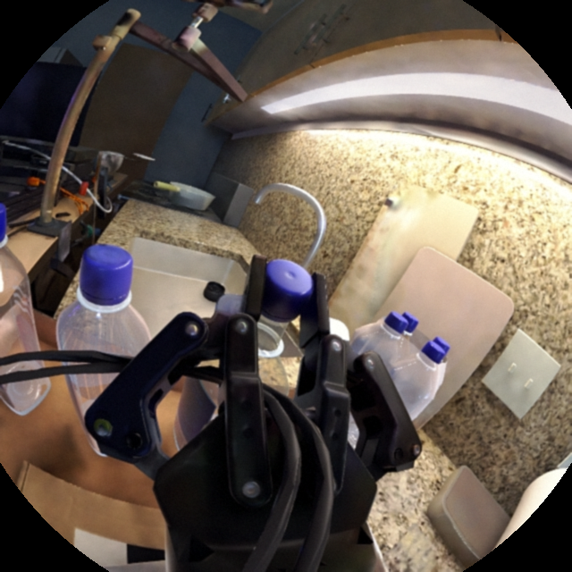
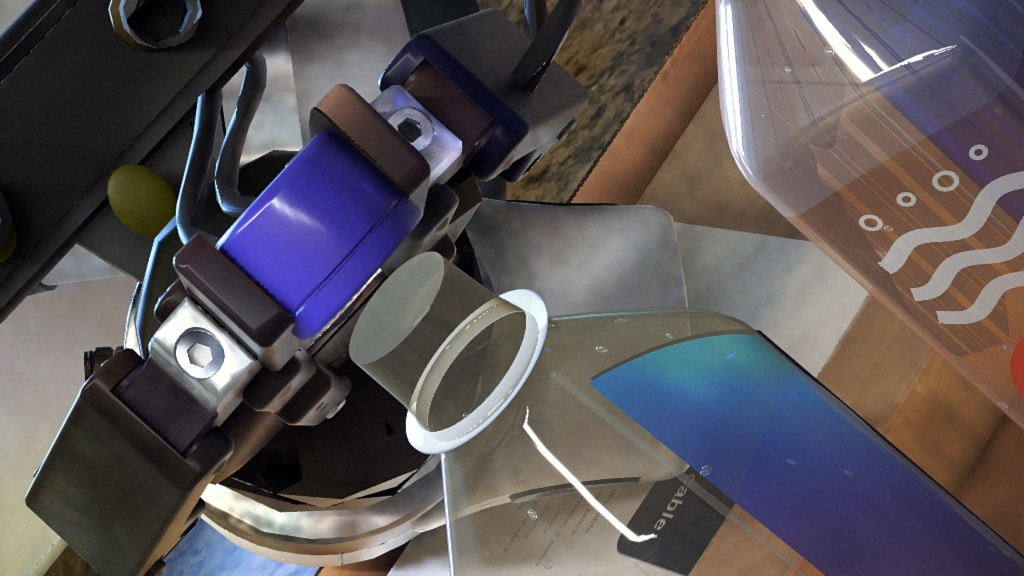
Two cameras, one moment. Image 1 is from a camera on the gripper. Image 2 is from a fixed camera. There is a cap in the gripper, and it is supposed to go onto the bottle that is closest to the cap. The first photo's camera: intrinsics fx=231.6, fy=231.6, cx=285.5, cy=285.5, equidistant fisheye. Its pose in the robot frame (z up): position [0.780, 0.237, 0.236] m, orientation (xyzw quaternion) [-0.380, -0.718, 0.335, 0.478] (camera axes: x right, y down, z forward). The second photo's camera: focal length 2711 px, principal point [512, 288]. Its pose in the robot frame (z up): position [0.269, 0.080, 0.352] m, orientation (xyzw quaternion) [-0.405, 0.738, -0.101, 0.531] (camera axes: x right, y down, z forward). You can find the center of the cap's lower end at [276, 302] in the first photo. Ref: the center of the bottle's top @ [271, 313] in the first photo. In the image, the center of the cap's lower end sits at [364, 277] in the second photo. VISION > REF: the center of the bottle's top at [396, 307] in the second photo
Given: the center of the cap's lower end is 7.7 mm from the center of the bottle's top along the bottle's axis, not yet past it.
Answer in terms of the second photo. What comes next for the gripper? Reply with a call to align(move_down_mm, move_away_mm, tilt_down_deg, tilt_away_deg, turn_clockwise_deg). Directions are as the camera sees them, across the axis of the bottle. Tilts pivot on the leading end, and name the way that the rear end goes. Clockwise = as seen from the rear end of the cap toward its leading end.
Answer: align(0.5, -0.1, 4, -19, 0)
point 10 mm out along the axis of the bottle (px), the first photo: [278, 299]
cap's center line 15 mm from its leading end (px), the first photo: [285, 284]
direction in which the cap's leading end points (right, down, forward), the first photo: [-0.37, 0.70, 0.61]
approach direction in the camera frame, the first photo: [-0.43, 0.84, 0.32]
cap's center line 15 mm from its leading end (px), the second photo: [297, 216]
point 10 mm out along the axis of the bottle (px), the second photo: [352, 272]
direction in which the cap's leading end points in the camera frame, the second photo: [0.73, 0.68, 0.10]
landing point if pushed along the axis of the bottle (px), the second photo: [398, 304]
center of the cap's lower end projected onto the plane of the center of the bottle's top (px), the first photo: [270, 313]

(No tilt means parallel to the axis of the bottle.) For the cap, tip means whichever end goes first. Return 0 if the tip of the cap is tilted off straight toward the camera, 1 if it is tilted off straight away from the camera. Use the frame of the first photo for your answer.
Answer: 1

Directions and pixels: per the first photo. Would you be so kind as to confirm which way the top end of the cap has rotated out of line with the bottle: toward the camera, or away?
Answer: Toward
